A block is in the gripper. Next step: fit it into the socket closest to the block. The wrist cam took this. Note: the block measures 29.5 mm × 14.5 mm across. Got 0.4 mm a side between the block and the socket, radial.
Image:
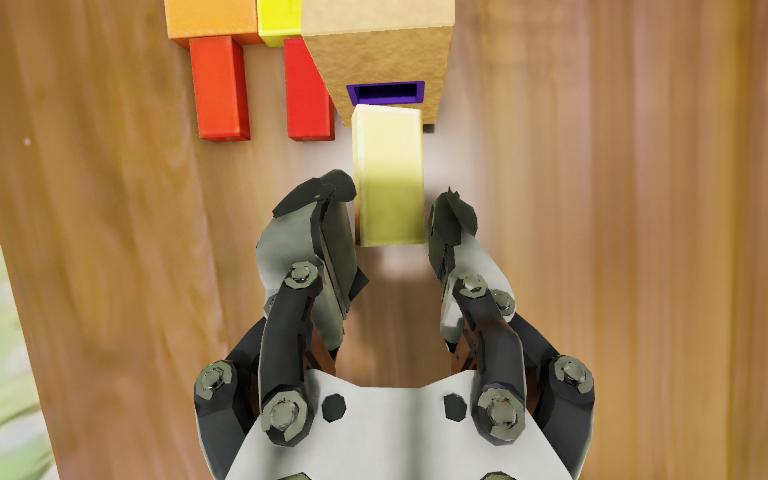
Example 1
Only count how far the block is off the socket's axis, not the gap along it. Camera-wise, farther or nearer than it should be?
Nearer

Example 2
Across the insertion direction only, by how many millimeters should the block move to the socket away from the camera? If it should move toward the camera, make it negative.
+12.4 mm

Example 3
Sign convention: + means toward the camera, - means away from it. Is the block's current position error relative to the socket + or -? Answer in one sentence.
The error is +.

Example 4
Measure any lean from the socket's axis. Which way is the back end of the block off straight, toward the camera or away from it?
Away from the camera, by 6.4°.

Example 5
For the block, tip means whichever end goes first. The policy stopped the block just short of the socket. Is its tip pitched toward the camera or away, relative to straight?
Its tip is pitched toward the camera.

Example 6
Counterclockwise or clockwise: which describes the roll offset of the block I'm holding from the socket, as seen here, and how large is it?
Clockwise, 20.4°.

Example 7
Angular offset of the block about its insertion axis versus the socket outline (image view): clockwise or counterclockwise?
clockwise

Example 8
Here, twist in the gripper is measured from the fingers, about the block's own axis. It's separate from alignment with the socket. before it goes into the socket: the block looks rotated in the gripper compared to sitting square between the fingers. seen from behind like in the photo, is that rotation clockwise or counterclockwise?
clockwise

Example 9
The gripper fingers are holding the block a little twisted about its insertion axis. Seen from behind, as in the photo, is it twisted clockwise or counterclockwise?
Clockwise
